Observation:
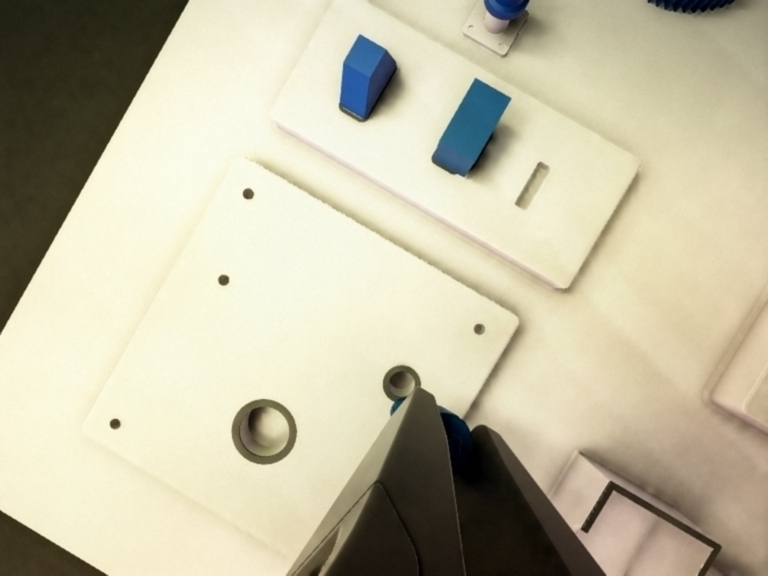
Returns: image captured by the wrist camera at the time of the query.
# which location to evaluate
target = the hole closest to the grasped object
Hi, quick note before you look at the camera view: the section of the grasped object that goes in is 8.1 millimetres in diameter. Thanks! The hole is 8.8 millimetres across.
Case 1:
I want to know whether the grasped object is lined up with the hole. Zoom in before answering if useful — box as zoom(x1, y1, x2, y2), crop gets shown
zoom(340, 360, 440, 460)
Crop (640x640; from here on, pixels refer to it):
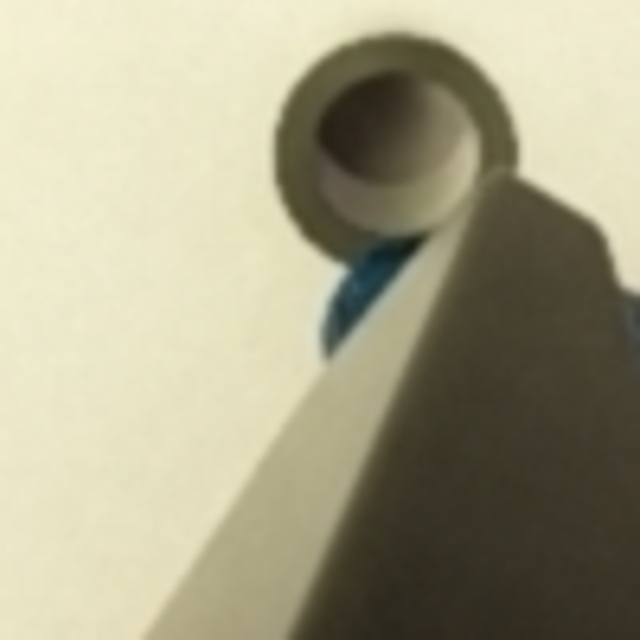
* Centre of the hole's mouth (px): x=395, y=155
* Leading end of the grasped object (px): x=412, y=334
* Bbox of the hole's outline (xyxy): [311, 72, 479, 239]
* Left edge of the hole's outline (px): x=310, y=164
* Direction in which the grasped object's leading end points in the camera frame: [-0.20, 0.10, 0.97]
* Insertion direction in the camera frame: [0.02, -0.01, 1.00]
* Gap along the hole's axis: 0.026 m
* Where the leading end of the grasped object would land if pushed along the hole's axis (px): x=394, y=161
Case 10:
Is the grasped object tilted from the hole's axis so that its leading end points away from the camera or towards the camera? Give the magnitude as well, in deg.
Can't tell exactly from this view: probably between 4° towards and 32° away. I'd look again from closer, or from another side.
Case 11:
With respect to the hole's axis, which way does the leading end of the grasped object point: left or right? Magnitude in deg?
Can't tell exactly from this view: probably between 36° left and 0°. I'd look again from closer, or from another side.
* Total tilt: 14°
